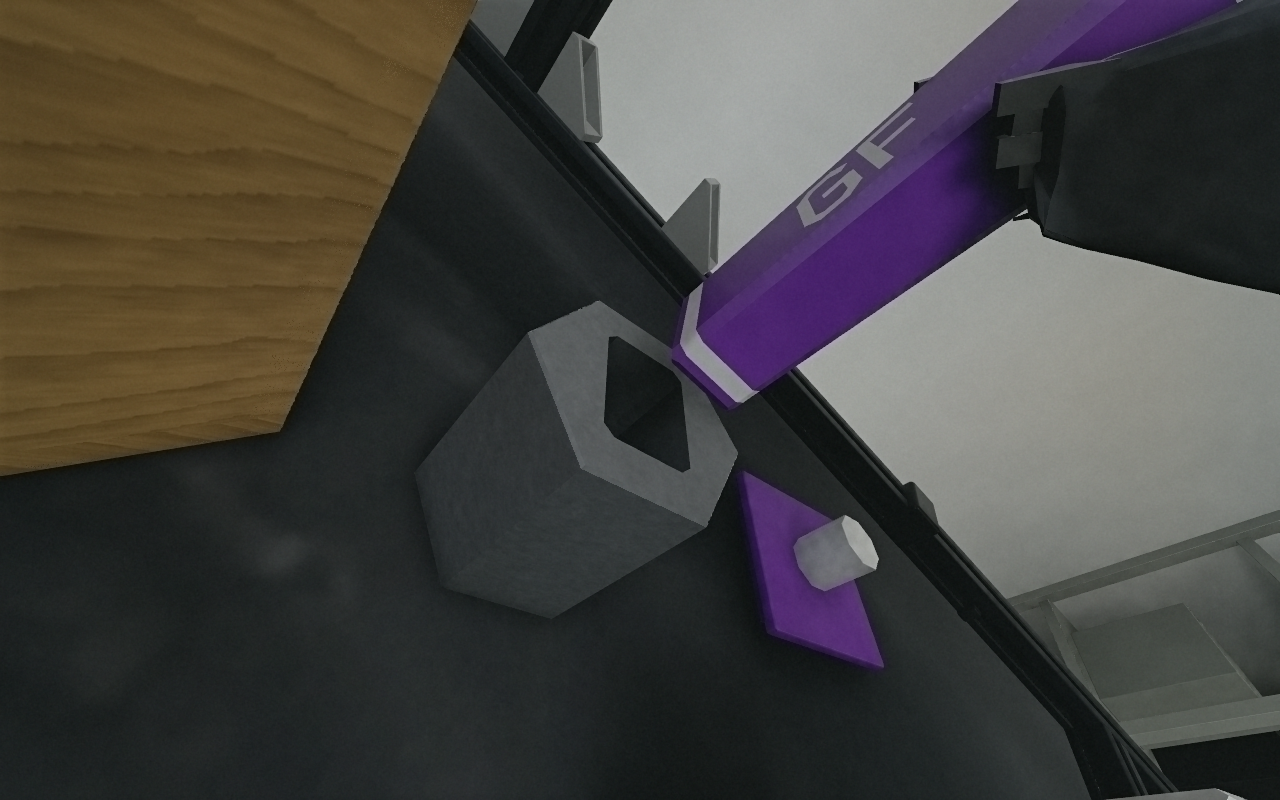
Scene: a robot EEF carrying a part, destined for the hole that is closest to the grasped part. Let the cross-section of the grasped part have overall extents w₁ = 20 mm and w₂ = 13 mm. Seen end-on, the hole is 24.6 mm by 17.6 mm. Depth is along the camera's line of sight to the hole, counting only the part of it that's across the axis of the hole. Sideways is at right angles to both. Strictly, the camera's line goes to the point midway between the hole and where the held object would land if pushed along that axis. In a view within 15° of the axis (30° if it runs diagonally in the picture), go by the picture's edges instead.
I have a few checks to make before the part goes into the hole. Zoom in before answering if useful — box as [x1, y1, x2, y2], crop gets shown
[520, 0, 1240, 720]
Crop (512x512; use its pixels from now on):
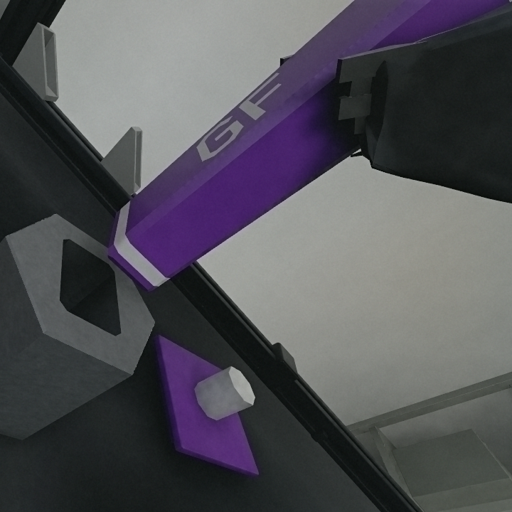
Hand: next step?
Swing the part's rear end 2° toward the top of the picture, pivoting on its leading end. Turn it 13° anticlockwise, as seen from its rear end. Then guide it straight in.
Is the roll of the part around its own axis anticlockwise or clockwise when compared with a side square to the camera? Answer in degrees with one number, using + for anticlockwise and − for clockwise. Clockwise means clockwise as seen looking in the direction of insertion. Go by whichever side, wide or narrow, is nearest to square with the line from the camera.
20
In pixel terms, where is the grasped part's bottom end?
(128, 253)
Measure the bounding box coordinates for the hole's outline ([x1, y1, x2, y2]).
[59, 235, 121, 339]
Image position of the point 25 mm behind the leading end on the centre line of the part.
(228, 174)
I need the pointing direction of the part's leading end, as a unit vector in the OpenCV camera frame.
[-0.67, 0.53, 0.51]
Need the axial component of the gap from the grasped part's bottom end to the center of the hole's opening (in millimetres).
12
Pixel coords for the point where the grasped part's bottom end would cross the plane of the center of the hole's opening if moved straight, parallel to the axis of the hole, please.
(91, 284)
